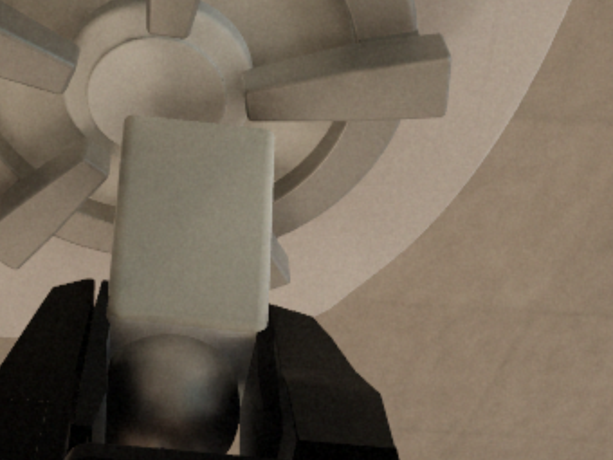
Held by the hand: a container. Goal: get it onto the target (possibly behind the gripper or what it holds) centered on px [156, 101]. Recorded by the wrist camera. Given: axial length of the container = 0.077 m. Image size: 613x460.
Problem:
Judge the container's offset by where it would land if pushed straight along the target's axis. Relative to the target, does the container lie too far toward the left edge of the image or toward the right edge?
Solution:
It lies too far toward the right edge.
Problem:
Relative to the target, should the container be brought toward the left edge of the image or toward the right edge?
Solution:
It should be brought toward the left edge.
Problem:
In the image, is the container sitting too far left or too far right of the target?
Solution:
Right
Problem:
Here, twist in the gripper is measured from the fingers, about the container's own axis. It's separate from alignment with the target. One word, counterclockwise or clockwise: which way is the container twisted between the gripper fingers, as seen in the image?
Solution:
clockwise
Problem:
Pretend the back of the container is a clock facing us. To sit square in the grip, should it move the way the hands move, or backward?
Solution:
It should move backward, 2°.
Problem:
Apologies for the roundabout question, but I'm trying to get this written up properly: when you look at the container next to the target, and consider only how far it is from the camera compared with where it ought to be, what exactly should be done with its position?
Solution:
Move it closer to the camera
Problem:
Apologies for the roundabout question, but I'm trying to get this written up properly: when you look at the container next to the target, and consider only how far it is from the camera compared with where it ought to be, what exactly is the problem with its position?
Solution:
It's too far from the camera
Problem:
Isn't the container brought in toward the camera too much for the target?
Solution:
No
